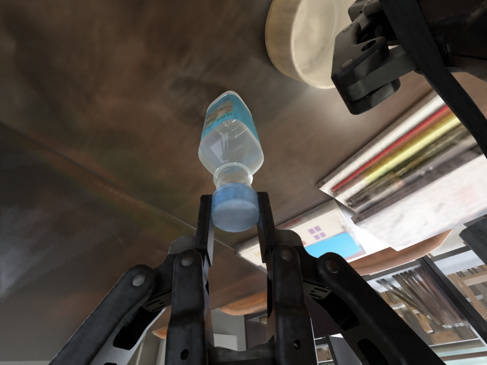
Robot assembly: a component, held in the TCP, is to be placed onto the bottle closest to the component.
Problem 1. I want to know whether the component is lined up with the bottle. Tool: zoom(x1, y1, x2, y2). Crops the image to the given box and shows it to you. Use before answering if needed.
zoom(190, 140, 290, 240)
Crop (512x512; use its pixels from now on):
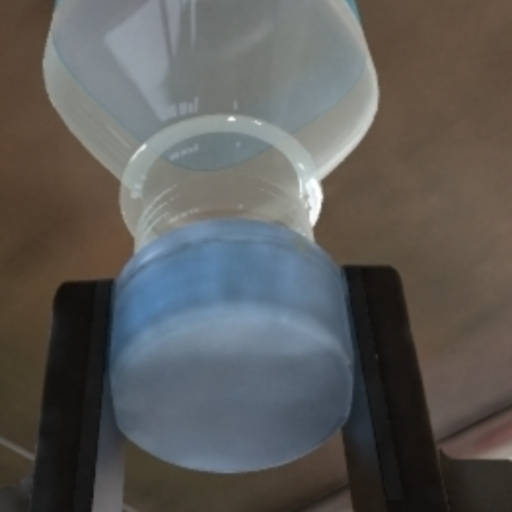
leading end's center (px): [230, 307]
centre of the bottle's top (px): [226, 271]
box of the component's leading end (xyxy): [111, 216, 347, 384]
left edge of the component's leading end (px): [112, 312]
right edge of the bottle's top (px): [317, 265]
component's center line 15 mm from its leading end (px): [233, 396]
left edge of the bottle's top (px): [133, 277]
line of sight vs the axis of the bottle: 44.9°
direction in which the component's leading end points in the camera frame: [-0.06, -0.63, 0.78]
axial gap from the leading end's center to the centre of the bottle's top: 13 mm
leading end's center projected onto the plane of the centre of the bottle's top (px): [226, 241]
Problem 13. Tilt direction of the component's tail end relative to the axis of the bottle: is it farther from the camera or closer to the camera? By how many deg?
closer, 2.6°
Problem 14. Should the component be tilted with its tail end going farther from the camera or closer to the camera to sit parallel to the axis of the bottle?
farther
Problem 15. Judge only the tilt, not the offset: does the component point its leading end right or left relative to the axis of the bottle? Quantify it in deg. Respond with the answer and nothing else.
right, 1.3°
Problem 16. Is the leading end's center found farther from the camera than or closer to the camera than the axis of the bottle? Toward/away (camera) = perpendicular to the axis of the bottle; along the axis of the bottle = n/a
closer
